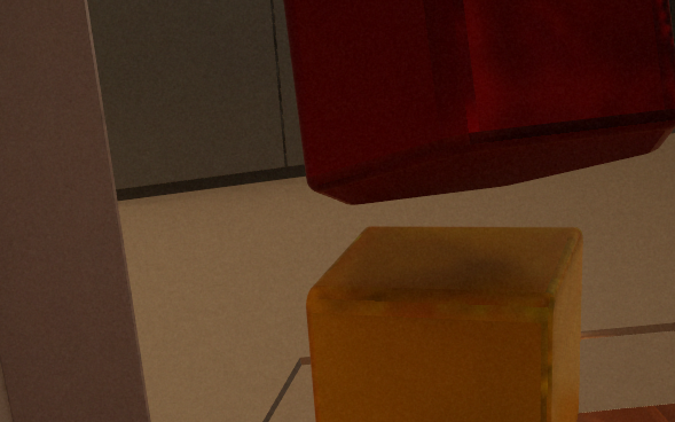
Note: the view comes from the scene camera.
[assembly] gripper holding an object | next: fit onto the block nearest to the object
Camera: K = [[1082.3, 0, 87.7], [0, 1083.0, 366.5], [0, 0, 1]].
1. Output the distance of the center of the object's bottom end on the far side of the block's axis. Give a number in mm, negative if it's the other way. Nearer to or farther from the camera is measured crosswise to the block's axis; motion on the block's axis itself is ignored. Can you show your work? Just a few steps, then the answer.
Bottom at [488, 172], block at [446, 255]
Gap along the axis ≈ 14.0 mm
Pushed straight on, it lands at [489, 287]
Its miss has a component of 33.8 px toward the camera
Scale that way ≈ 2.77 px/mm
Offset = 33.8 / 2.77 = 12.2 mm
Answer: -12.2
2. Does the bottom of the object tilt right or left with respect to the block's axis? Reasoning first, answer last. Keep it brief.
Bottom at [488, 172]
10 mm back along its center line: [477, 84]
If it were straight, that would be at [486, 83]
The difference has a component of 9.4 px left
At about 9.57 px/mm, that's 9.4 / 9.57 = 1.0 mm
Its back end leans asin(1.0 / 10) = 6° that way, so its bottom points right
Answer: Right
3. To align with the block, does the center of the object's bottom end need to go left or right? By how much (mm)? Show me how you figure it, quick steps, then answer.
Bottom at [488, 172], block at [446, 255]
Gap along the axis ≈ 14.0 mm
Pushed straight on, it lands at [489, 287]
Its miss has a component of 42.4 px right
Scale that way ≈ 8.54 px/mm
Offset = 42.4 / 8.54 = 5.0 mm
Answer: Left, 5.0 mm
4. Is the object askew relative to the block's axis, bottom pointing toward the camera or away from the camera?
Toward
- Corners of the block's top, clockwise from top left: [365, 222], [584, 222], [552, 299], [302, 291]
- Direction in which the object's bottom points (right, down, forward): [0.13, 0.99, 0.01]
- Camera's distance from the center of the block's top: 14.9 cm
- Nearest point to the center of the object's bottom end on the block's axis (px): [443, 149]
